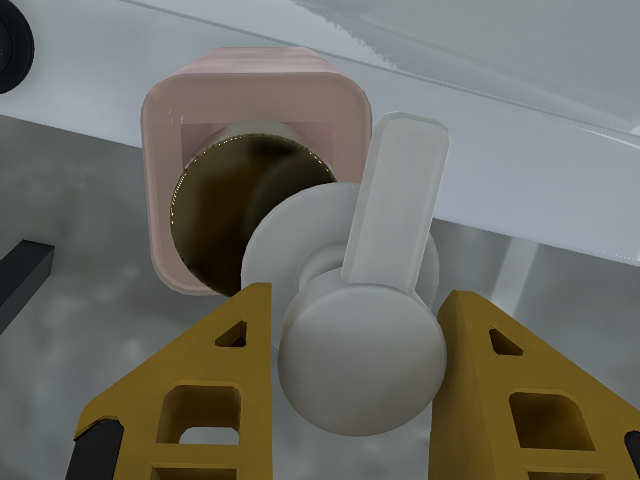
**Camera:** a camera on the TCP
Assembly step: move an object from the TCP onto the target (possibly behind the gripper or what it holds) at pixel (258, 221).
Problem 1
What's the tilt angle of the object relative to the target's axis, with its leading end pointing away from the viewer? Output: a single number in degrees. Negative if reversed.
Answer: -2
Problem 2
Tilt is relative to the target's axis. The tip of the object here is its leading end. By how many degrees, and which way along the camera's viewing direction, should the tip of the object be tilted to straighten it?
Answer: 2° away from the camera
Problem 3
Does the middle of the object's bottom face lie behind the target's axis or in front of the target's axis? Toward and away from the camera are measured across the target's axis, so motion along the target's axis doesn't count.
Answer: behind
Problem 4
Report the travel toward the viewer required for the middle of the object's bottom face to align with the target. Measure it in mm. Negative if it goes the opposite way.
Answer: 9
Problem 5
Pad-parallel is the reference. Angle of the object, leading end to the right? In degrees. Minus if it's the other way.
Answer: 0
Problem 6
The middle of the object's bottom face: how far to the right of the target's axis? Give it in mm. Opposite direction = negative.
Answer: 16
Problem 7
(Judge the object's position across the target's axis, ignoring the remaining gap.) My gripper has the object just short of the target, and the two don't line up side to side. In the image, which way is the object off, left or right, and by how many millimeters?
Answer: Right, 16 mm
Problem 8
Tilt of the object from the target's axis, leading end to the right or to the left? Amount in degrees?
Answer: 0°
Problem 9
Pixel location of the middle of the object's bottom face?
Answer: (340, 277)
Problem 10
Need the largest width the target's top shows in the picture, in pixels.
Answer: 178
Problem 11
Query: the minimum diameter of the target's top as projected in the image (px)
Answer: 168
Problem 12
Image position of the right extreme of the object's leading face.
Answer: (438, 263)
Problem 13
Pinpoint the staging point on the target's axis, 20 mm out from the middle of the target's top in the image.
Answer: (257, 248)
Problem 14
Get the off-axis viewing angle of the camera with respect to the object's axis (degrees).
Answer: 23
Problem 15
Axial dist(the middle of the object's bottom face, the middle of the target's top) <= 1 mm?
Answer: no
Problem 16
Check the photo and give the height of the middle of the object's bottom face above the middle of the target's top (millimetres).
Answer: 18
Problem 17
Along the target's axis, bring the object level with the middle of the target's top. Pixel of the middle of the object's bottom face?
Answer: (332, 249)
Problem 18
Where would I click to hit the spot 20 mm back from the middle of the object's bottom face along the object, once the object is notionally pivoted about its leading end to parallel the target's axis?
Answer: (351, 314)
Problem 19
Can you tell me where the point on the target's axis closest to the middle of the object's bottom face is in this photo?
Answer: (257, 246)
